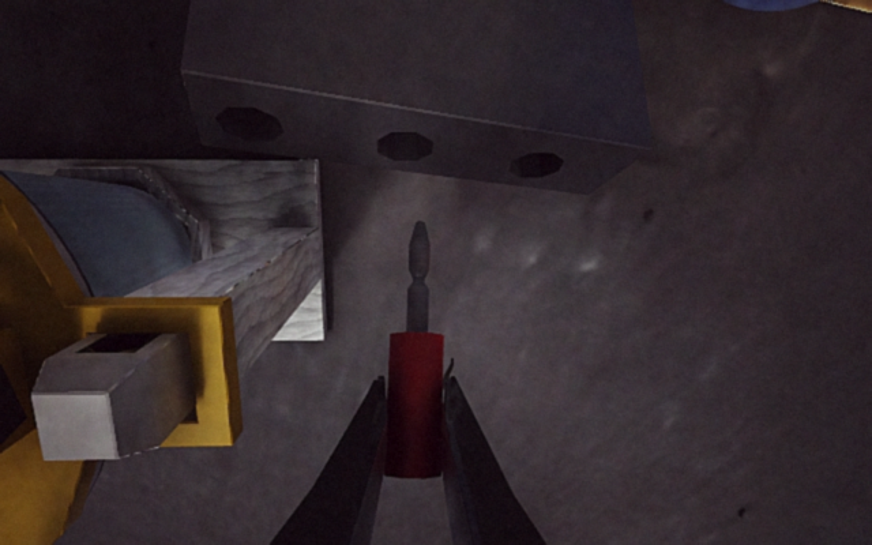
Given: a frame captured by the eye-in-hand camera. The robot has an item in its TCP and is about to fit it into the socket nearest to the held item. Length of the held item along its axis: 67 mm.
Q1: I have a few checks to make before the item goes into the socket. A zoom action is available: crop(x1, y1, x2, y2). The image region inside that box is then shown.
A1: crop(240, 70, 650, 480)
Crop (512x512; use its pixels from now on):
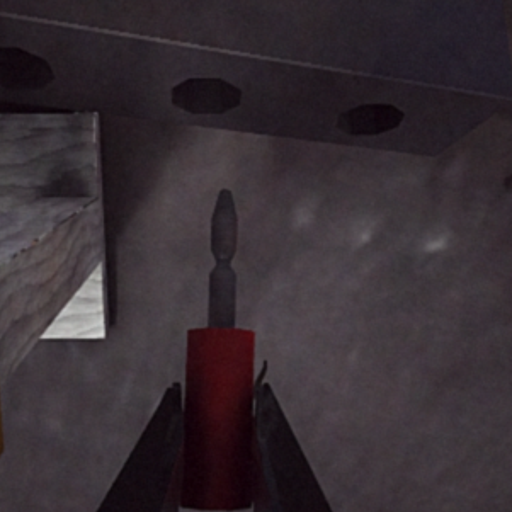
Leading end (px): (225, 190)
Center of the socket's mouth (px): (206, 97)
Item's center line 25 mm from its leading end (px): (222, 298)
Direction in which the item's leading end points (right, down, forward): [0.02, -0.97, 0.26]
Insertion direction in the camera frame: [-0.01, -0.96, 0.27]
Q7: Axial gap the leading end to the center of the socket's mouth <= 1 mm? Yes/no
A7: No
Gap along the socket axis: 17.7 mm
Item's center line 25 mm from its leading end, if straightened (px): (225, 298)
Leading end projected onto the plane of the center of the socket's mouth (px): (225, 120)
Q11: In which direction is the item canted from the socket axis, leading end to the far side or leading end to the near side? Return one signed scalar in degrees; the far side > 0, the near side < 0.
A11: -1
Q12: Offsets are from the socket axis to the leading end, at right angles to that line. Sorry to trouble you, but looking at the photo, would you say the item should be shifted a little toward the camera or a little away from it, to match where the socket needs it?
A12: toward
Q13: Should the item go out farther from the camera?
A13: No
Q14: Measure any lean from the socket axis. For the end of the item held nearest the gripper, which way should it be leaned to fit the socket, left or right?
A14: right
